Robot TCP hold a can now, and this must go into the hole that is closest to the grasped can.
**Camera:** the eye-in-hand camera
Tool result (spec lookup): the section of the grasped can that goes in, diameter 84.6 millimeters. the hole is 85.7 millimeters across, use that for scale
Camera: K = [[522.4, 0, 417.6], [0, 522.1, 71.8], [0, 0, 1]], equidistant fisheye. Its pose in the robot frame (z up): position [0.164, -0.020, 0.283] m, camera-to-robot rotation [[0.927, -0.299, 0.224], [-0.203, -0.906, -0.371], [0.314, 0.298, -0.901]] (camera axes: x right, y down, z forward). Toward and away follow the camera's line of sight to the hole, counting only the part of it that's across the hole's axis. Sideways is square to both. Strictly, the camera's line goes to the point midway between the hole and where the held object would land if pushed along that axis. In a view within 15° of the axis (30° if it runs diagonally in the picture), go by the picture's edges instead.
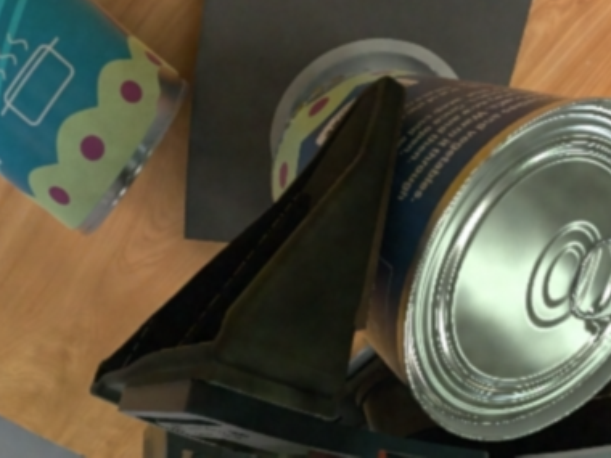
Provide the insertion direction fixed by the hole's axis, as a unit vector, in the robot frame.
[0.00, 0.00, -1.00]

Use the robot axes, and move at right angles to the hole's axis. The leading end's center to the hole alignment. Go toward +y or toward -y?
-y

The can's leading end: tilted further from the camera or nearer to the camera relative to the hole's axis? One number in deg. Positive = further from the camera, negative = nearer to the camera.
7

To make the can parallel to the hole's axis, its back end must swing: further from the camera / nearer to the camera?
Further

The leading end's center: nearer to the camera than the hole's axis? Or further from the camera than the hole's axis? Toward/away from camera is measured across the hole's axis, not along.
Nearer

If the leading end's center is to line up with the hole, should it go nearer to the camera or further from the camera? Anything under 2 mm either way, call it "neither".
Further

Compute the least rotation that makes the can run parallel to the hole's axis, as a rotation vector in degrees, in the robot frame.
[9, -13, 0]

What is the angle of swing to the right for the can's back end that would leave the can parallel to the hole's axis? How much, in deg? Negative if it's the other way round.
-15

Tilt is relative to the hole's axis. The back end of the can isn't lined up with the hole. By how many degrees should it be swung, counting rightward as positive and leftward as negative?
-15°

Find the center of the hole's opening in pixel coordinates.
(375,140)

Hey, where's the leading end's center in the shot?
(373,173)

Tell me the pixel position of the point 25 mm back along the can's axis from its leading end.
(401,189)

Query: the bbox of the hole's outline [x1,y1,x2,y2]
[283, 52, 460, 216]

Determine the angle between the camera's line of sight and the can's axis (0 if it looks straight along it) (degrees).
28

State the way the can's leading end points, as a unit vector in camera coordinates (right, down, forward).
[-0.48, -0.07, 0.88]

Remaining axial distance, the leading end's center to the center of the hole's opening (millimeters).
36.9 mm

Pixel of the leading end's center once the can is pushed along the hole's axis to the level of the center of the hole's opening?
(354,135)

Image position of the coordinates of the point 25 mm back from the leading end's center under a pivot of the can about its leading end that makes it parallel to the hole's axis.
(390,205)
